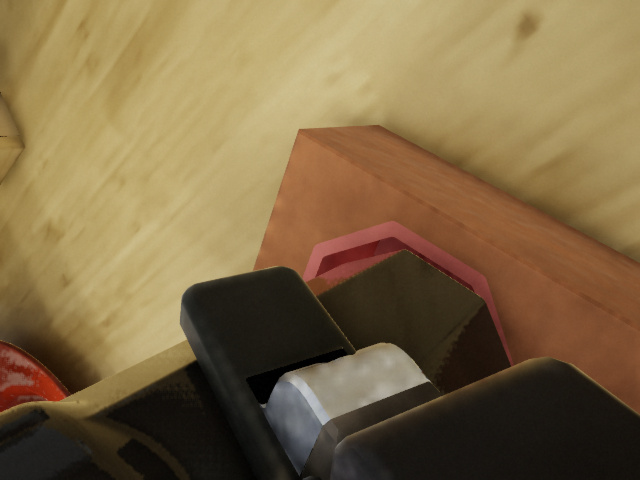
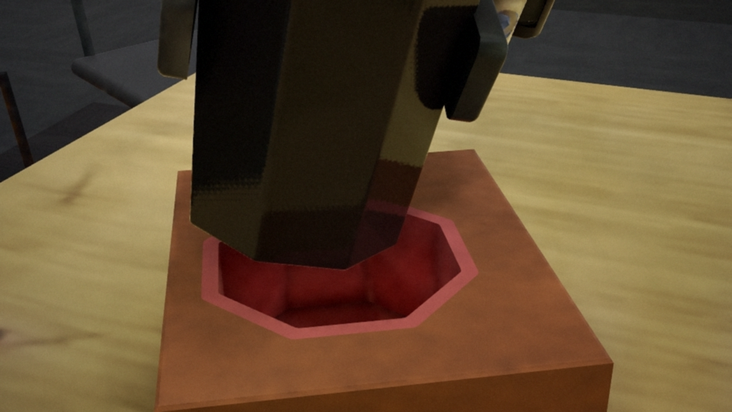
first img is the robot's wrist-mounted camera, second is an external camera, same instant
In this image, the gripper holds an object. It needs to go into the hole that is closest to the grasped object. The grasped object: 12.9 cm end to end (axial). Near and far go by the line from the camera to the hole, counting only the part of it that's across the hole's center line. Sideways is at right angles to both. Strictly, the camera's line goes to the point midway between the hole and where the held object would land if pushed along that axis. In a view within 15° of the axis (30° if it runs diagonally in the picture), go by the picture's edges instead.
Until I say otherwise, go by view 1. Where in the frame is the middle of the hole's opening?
[388, 348]
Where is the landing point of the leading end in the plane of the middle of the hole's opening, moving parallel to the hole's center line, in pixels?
[427, 337]
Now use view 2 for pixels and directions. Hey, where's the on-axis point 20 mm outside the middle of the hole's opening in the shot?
[333, 184]
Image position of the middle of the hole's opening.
[336, 256]
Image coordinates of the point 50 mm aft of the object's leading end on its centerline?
[328, 21]
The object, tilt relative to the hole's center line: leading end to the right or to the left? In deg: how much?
Left, 12°
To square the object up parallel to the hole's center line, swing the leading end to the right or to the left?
Right
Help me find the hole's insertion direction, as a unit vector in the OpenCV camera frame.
[0.01, 0.89, 0.46]
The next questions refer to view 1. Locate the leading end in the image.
[413, 348]
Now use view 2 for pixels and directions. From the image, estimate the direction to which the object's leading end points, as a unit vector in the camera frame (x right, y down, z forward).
[-0.20, 0.88, 0.42]
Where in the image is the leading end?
[292, 216]
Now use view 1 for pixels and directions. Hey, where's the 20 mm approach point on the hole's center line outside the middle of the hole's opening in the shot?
[348, 375]
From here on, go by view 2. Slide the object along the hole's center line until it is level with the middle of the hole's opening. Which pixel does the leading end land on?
[294, 243]
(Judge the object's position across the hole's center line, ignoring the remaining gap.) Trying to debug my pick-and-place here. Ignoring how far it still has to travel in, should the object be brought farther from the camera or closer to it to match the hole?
Closer
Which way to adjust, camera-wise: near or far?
Near.
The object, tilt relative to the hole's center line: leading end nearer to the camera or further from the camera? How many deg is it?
Nearer, 1°
